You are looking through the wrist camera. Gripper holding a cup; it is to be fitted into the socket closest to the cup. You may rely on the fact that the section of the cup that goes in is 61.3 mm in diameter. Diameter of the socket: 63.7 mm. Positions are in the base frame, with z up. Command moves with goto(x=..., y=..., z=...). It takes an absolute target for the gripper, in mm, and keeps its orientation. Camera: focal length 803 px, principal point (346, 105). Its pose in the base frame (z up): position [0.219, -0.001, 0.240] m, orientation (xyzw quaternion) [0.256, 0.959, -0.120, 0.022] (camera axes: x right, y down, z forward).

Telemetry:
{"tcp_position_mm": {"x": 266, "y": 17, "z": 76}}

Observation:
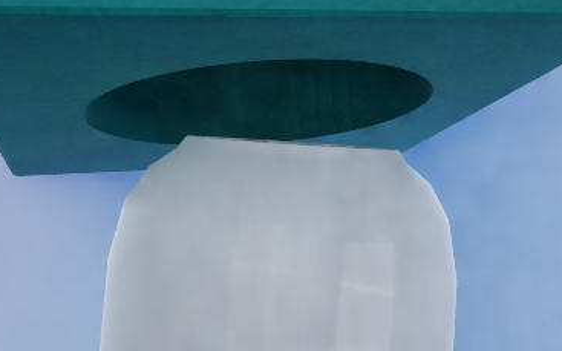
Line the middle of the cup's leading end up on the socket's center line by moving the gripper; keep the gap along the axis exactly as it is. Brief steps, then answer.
Now at {"x": 266, "y": 17, "z": 76}
Move by {"x": 5, "y": -2, "z": -3}
x: 266 + 5 = 271
y: 17 - 2 = 15
z: 76 - 3 = 73
Answer: goto(x=271, y=15, z=73)
